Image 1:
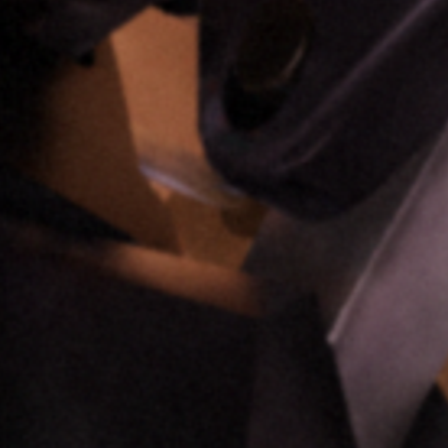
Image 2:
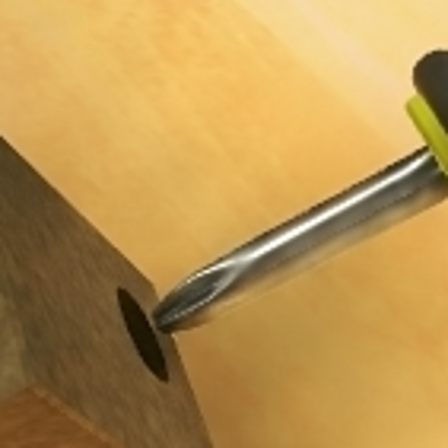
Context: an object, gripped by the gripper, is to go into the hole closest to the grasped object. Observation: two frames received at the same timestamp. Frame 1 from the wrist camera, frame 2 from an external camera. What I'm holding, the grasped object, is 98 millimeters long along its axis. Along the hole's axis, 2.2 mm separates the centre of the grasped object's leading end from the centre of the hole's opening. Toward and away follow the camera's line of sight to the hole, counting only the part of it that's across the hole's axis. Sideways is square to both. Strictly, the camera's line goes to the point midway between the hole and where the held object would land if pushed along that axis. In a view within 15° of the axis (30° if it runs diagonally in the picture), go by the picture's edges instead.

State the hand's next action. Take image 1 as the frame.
It's lined up and straight, so push it straight in.
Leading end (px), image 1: (243, 197)
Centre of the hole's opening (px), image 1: (252, 198)
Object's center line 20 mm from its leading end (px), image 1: (146, 153)
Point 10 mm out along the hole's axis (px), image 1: (206, 176)
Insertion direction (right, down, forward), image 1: [0.65, 0.29, 0.71]
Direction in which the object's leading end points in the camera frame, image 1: [0.65, 0.27, 0.71]
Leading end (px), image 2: (157, 323)
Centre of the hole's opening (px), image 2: (142, 335)
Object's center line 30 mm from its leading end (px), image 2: (388, 200)
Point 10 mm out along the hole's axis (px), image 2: (218, 297)
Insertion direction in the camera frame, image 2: [-0.86, 0.49, 0.17]
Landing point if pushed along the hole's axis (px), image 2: (140, 331)
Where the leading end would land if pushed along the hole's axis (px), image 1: (253, 202)
